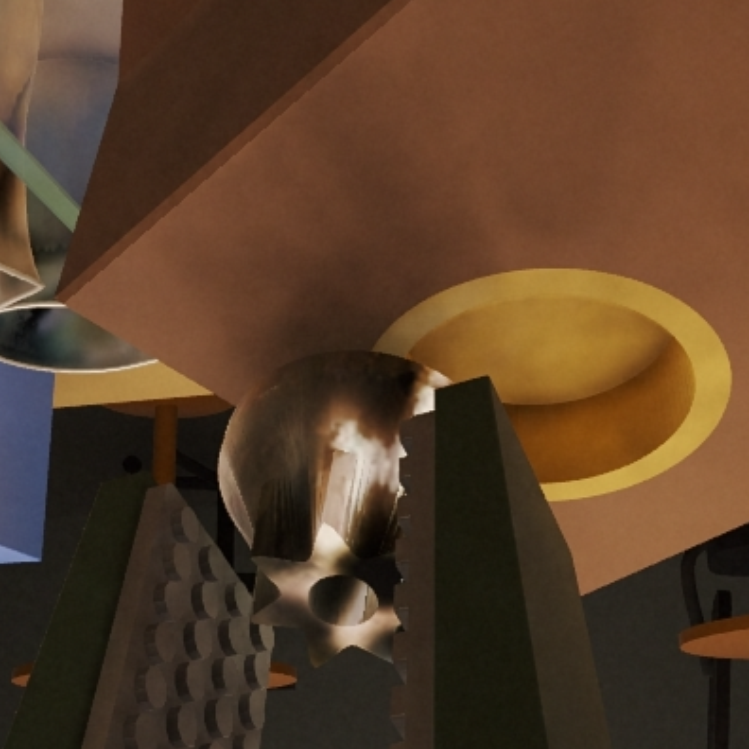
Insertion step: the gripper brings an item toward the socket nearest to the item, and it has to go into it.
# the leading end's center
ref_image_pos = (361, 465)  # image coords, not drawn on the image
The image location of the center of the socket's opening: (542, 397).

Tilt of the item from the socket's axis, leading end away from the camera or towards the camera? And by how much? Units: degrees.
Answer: 15 deg away
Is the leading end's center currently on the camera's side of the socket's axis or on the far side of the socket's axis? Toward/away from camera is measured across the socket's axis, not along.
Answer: Far side
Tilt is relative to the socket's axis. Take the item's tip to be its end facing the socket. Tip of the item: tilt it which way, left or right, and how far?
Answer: 2° to the left
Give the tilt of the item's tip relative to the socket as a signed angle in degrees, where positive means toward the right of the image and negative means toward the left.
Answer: +2°
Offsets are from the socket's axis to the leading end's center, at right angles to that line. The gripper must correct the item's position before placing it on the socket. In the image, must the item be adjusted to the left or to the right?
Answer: To the right
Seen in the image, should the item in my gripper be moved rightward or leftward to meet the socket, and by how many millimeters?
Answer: Rightward, 18 mm
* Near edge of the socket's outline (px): (549, 294)
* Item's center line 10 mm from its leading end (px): (351, 536)
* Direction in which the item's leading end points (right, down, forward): [0.11, -0.52, 0.85]
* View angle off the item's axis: 40 deg
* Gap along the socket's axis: 0.7 cm
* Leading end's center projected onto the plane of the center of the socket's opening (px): (364, 406)
